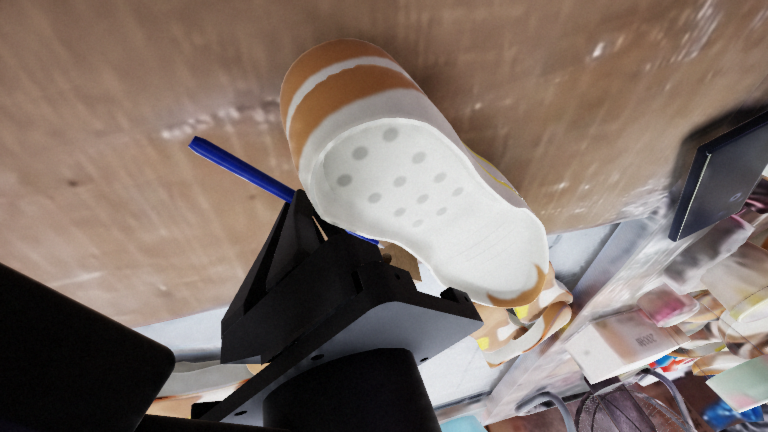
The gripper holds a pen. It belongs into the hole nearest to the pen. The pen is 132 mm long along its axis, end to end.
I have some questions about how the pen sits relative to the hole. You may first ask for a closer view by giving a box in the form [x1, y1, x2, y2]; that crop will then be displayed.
[340, 200, 440, 300]
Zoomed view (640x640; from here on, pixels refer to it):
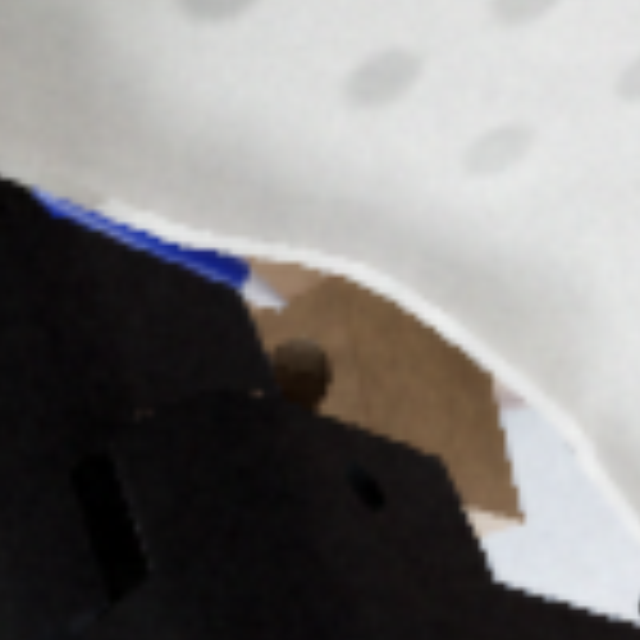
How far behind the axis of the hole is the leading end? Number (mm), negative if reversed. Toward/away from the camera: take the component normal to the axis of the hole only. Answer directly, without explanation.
-5.6
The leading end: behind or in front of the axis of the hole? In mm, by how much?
In front, 5.6 mm
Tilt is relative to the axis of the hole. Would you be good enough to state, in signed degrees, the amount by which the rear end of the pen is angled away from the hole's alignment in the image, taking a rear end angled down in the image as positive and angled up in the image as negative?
-6.9°
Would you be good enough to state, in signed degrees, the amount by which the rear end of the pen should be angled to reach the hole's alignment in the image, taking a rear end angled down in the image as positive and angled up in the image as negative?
+6.9°
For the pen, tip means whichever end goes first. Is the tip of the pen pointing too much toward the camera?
Yes
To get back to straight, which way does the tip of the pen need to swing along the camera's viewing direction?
Away from the camera
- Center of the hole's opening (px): [295, 378]
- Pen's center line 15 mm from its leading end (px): [188, 252]
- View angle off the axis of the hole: 33.9°
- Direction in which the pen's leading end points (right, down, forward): [0.67, 0.43, 0.61]
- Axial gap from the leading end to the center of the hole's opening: 15.6 mm
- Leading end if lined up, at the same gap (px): [222, 355]
